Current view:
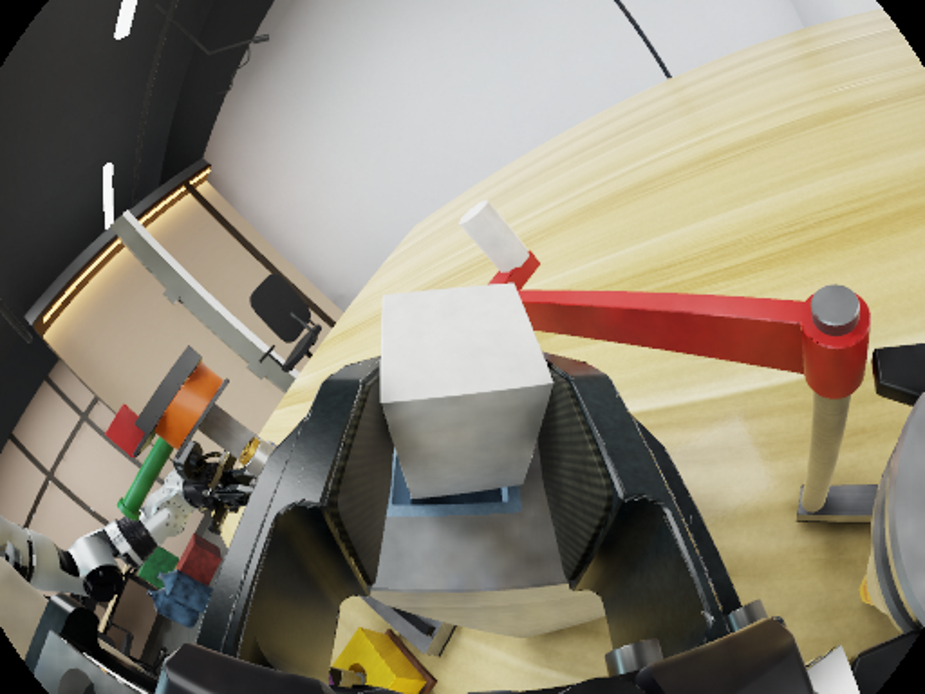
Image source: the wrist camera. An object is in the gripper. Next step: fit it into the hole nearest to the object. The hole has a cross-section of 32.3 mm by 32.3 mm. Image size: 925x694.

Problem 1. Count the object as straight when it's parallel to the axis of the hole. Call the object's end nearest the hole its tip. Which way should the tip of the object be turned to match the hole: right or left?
Right

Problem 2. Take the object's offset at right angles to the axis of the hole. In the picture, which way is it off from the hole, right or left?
right

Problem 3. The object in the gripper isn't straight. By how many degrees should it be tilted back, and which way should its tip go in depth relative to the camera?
2°, tip toward the camera

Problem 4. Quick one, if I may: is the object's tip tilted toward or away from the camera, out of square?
Away

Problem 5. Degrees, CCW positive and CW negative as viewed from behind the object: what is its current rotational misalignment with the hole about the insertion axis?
7°

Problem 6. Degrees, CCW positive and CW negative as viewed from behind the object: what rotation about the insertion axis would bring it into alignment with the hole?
-7°

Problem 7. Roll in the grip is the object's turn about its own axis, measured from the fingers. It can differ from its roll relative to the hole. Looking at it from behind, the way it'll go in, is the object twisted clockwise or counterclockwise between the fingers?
counterclockwise

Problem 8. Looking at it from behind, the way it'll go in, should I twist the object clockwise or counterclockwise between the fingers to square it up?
clockwise

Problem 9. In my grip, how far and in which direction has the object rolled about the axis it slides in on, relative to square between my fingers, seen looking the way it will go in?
7° counterclockwise

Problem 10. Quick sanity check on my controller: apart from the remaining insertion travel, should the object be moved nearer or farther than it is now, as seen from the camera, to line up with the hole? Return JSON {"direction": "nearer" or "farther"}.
{"direction": "nearer"}
